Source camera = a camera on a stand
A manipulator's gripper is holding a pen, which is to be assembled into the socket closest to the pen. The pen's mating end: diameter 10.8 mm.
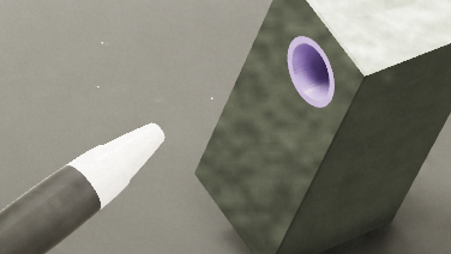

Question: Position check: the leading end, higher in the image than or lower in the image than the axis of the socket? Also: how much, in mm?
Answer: 0 mm
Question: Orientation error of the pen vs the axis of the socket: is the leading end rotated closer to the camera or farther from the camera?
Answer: closer
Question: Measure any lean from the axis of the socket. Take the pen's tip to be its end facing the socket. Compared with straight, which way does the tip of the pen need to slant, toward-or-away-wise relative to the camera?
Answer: Away from the camera
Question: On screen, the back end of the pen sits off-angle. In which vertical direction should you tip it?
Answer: Up
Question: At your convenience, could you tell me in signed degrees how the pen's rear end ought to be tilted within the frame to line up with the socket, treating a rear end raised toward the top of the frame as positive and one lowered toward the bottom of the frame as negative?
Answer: +15°
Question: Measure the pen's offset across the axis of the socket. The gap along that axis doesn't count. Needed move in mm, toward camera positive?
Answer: 5 mm
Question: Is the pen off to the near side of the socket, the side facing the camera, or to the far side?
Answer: far
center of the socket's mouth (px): (310, 71)
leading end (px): (158, 131)
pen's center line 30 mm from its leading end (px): (35, 223)
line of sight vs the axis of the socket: 57°
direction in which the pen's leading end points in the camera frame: [0.70, -0.55, 0.46]
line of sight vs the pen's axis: 69°
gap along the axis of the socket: 33 mm
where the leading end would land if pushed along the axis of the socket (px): (297, 78)
